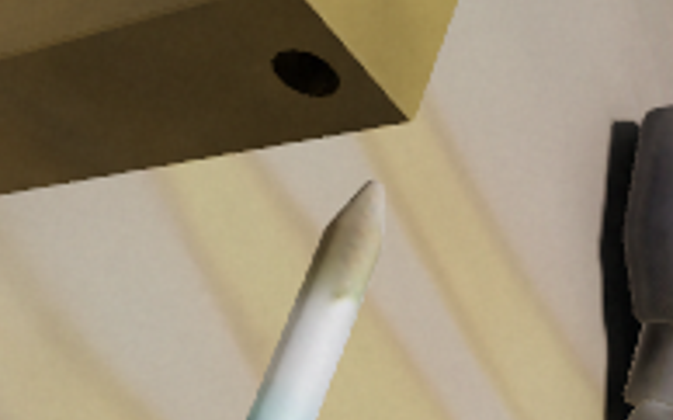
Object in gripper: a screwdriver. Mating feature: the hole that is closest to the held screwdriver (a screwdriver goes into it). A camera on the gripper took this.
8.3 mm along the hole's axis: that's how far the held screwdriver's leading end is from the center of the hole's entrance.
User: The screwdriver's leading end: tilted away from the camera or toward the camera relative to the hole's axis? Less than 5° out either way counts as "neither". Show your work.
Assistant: Leading end at (375, 182)
20 mm back along its center line: (304, 372)
If it were straight, that would be at (307, 368)
The difference has a component of 5.2 px away from the camera
At about 4.73 px/mm, that's 5.2 / 4.73 = 1.1 mm
Its back end leans asin(1.1 / 20) = 3° that way, so its leading end points toward the camera
Final answer: neither
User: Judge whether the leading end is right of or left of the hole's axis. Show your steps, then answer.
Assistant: Leading end at (375, 182), hole at (305, 73)
Gap along the axis ≈ 8.3 mm
Pushed straight in, it lands at (402, 111)
Its miss has a component of 103.5 px right
Scale that way ≈ 10.6 px/mm
Offset = 103.5 / 10.6 = 9.8 mm
Final answer: right
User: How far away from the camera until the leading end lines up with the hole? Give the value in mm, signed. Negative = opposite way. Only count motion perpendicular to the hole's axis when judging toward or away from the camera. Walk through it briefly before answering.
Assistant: Leading end at (375, 182), hole at (305, 73)
Gap along the axis ≈ 8.3 mm
Pushed straight in, it lands at (402, 111)
Its miss has a component of 0.7 px away from the camera
Scale that way ≈ 6.12 px/mm
Offset = 0.7 / 6.12 = 0.1 mm
Final answer: -0.1
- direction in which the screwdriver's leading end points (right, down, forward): [0.35, -0.88, 0.33]
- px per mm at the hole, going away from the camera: 6.1
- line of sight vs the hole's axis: 56°
